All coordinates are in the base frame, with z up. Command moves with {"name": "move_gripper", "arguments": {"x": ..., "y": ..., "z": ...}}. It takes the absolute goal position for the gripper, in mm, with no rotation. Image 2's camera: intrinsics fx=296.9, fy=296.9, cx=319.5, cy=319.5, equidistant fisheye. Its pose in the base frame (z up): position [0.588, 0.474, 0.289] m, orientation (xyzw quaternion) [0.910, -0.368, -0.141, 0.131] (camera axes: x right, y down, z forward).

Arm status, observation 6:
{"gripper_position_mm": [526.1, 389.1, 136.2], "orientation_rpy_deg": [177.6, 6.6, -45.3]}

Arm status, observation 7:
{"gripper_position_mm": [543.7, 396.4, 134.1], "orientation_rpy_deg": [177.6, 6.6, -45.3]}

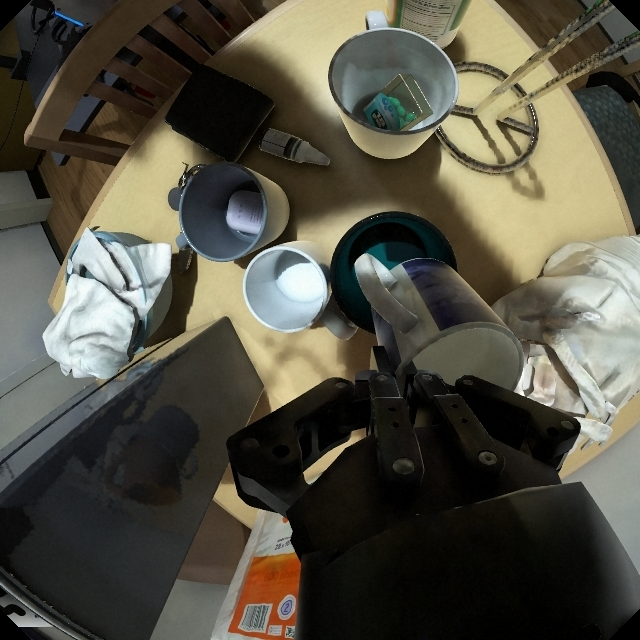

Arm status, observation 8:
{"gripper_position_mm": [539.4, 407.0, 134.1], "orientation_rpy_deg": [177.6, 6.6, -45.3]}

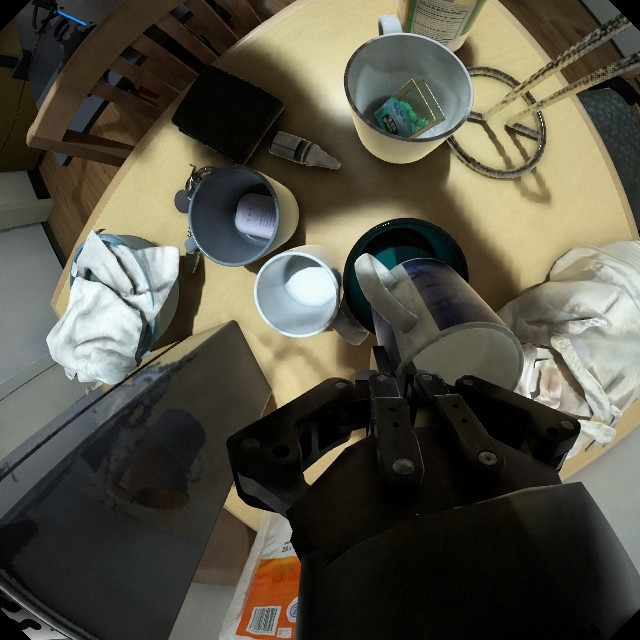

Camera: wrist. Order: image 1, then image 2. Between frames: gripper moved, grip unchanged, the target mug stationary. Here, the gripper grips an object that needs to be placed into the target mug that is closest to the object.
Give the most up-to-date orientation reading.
[177.6, 6.6, -45.3]
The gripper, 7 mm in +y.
{"name": "move_gripper", "arguments": {"x": 539.4, "y": 414.0, "z": 134.1}}
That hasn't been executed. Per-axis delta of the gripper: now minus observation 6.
[13.3, 17.9, -2.1]
